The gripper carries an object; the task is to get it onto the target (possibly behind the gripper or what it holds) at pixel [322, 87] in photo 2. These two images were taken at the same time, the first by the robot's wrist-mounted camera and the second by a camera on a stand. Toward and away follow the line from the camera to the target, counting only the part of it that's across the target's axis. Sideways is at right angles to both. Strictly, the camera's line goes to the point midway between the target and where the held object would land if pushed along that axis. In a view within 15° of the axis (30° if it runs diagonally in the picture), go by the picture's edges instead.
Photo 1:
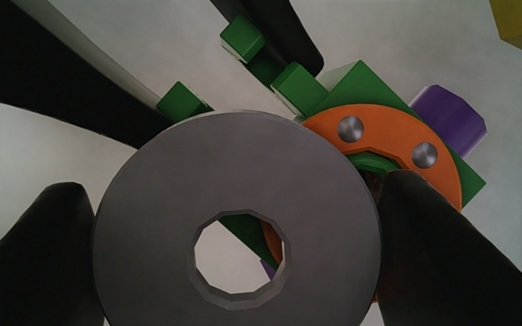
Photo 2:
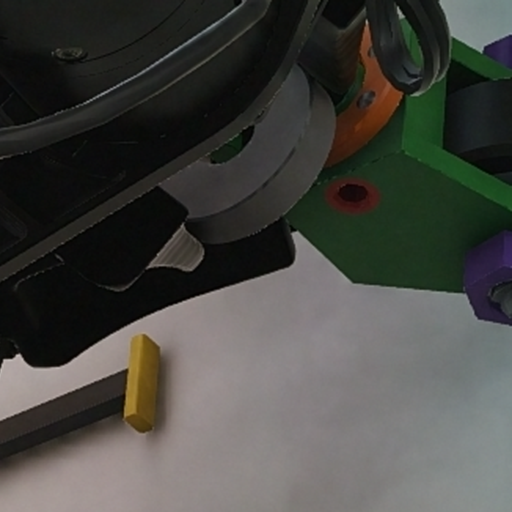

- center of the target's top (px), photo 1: [365, 208]
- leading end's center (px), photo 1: [238, 239]
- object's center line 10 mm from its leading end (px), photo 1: [239, 259]
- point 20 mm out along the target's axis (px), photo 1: [402, 235]
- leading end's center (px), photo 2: [252, 160]
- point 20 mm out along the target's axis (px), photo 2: [273, 36]
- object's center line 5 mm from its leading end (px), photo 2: [240, 148]
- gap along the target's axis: 4.4 mm
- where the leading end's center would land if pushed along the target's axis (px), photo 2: [263, 171]
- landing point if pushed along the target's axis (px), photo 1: [237, 233]
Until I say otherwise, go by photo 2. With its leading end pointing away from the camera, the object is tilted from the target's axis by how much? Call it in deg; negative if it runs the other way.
3
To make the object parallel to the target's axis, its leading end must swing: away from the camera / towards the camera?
towards
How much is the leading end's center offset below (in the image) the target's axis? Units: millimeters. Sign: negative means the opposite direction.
23.8
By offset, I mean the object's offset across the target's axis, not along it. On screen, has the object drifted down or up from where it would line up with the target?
Down
